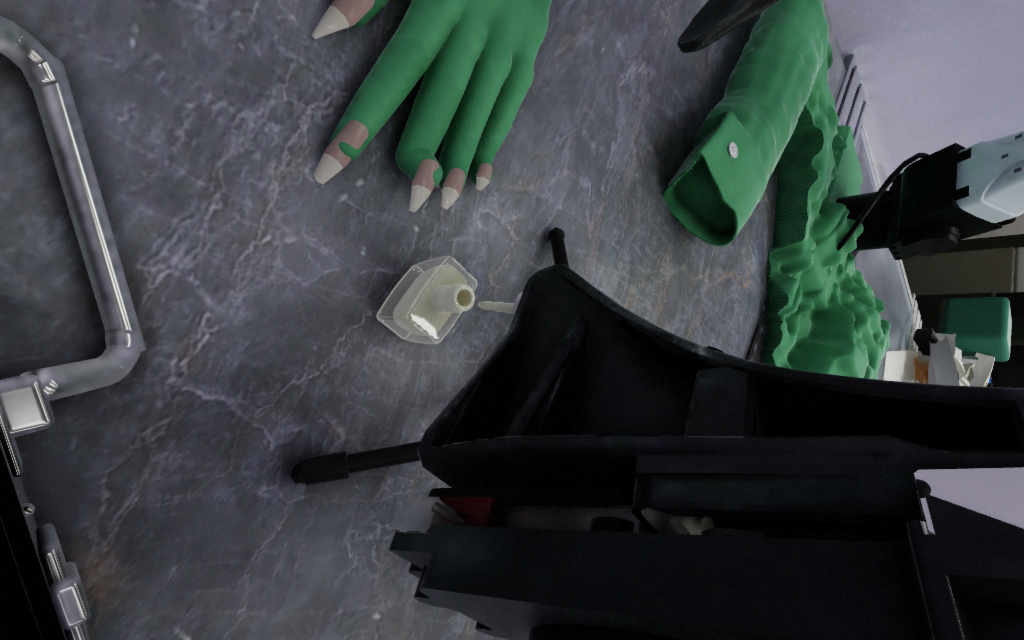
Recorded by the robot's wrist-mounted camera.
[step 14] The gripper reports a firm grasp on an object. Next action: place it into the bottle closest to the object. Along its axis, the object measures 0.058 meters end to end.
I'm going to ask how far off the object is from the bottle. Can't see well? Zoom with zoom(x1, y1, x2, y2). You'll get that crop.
zoom(430, 260, 530, 360)
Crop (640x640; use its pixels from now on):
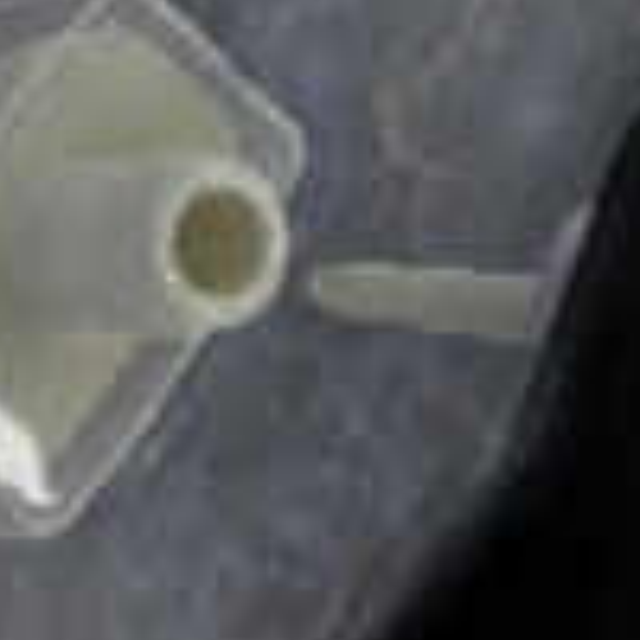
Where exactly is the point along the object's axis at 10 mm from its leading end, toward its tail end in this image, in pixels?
[430, 298]
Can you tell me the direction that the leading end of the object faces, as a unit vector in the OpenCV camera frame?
[-0.67, -0.10, 0.73]
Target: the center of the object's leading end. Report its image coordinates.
[324, 285]
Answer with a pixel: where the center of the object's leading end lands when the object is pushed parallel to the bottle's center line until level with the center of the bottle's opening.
[250, 289]
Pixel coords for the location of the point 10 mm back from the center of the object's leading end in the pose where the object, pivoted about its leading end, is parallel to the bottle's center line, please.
[429, 279]
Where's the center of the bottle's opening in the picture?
[220, 242]
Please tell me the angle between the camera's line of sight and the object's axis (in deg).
39
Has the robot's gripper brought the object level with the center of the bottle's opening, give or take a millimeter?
no
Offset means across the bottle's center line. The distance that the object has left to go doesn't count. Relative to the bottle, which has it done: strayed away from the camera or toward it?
away
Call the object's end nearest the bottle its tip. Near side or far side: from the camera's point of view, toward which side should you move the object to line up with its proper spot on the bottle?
Near side
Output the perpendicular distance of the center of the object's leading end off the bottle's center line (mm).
3.7
